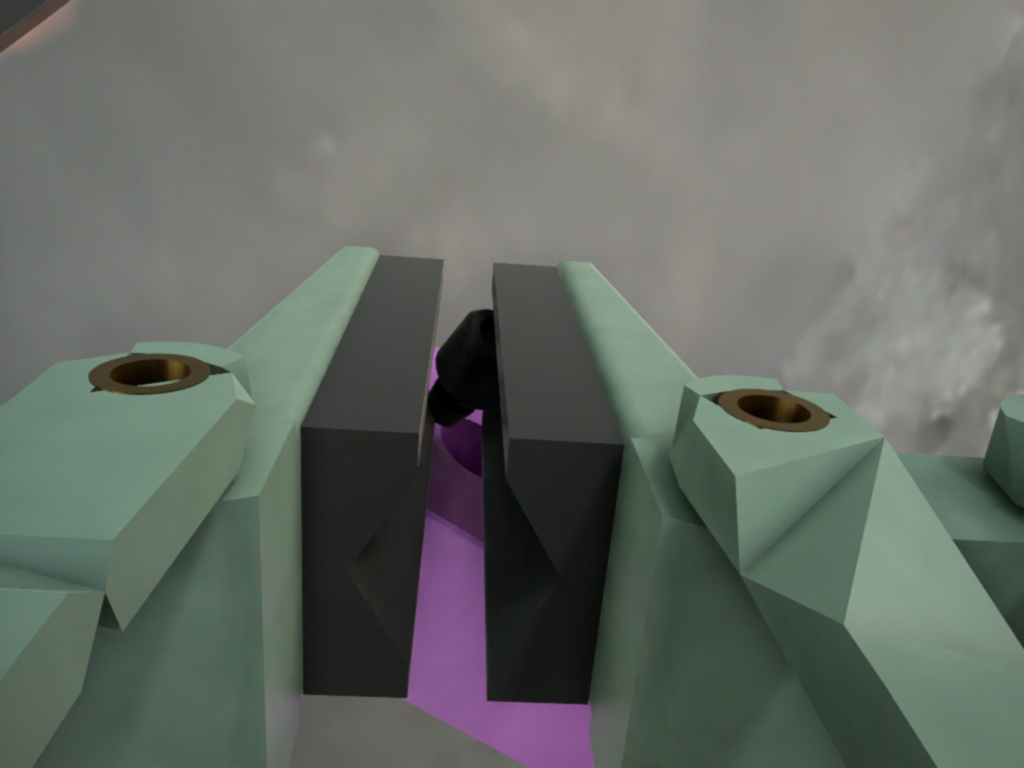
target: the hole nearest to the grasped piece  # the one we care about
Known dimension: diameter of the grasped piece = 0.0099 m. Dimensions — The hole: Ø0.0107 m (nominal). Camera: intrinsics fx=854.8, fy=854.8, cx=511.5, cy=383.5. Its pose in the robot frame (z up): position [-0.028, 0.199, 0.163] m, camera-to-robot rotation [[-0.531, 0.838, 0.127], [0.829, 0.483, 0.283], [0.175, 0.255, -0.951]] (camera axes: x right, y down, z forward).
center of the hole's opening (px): (476, 448)
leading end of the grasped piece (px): (440, 412)
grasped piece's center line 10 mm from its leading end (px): (484, 362)
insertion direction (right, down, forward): [-0.56, 0.69, 0.45]
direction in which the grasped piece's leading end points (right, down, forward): [-0.55, 0.59, 0.59]
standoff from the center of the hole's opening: 3 mm
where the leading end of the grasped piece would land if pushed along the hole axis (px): (426, 430)
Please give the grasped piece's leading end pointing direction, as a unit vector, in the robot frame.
[0.86, 0.00, -0.50]
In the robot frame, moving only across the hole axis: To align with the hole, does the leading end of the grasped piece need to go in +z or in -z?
-z
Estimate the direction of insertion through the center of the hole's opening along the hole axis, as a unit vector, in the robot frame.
[0.94, 0.00, -0.35]
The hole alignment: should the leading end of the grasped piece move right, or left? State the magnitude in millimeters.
6 mm right
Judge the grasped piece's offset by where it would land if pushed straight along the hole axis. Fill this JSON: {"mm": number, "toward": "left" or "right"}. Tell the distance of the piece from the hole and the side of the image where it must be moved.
{"mm": 6, "toward": "right"}
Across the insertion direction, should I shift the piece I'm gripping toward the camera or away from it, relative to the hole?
I should shift it away from the camera.
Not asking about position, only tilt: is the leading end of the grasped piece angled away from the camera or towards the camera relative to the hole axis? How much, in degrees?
9.2° away
